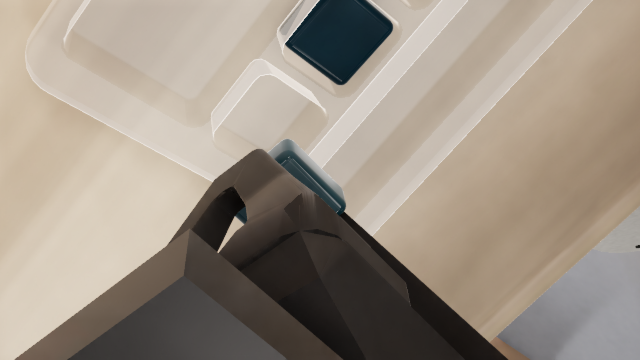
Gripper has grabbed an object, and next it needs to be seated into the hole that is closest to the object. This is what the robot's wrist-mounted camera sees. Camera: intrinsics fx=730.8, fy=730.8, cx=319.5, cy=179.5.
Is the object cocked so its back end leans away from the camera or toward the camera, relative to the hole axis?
toward
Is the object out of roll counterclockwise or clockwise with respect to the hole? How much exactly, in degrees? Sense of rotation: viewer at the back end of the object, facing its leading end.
clockwise, 9°
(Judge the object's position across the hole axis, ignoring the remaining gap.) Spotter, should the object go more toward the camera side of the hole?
Yes
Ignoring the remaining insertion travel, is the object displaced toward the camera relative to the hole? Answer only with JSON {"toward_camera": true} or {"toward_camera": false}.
{"toward_camera": false}
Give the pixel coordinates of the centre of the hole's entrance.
(270, 128)
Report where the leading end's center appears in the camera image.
(285, 188)
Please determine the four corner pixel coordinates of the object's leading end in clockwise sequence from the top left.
(224, 187), (287, 132), (345, 189), (283, 240)
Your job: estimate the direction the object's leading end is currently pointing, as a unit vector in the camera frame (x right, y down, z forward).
[-0.07, -0.45, 0.89]
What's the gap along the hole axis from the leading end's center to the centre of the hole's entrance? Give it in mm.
16 mm
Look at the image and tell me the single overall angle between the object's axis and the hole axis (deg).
12°
